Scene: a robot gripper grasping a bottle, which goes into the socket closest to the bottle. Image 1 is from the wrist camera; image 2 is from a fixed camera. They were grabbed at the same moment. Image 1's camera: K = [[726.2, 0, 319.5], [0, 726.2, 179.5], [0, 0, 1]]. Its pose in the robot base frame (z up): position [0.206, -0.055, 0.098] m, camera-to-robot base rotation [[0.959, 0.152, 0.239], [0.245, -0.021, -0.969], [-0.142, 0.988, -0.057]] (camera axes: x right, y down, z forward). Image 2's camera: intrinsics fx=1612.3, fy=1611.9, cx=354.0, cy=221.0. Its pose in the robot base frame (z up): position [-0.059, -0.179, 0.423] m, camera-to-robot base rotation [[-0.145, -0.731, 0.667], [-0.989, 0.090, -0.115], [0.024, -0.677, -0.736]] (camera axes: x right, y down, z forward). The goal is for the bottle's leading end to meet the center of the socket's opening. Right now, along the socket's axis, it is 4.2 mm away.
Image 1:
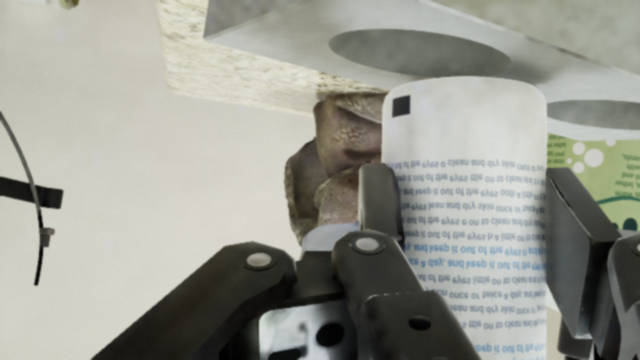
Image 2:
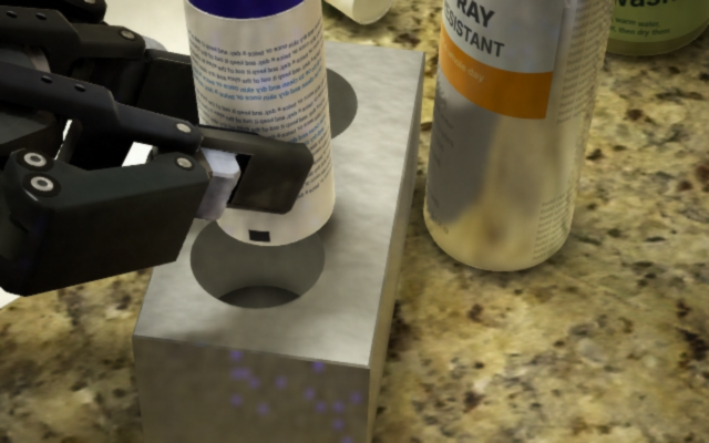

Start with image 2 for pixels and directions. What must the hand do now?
Tilt the bottle's back end 4° to the right and 6° toward the viewer, pivoting on its leading end. Shift the bottle 5.3 mm to the left and 15.2 mm toward the viewer. Then push it straight in.
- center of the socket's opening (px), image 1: (418, 56)
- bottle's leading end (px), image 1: (463, 90)
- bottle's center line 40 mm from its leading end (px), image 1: (461, 261)
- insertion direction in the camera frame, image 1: [0.14, -0.99, 0.06]
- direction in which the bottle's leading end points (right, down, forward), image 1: [0.03, -1.00, 0.08]
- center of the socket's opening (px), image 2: (257, 256)
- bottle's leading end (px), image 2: (274, 209)
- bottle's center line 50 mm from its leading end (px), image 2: (260, 78)
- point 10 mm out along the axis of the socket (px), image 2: (257, 234)
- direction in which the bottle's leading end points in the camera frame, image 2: [0.04, 0.74, 0.67]
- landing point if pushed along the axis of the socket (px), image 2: (274, 219)
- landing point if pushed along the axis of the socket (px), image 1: (465, 73)
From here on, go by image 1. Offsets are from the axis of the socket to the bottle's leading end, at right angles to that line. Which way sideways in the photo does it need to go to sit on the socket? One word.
left
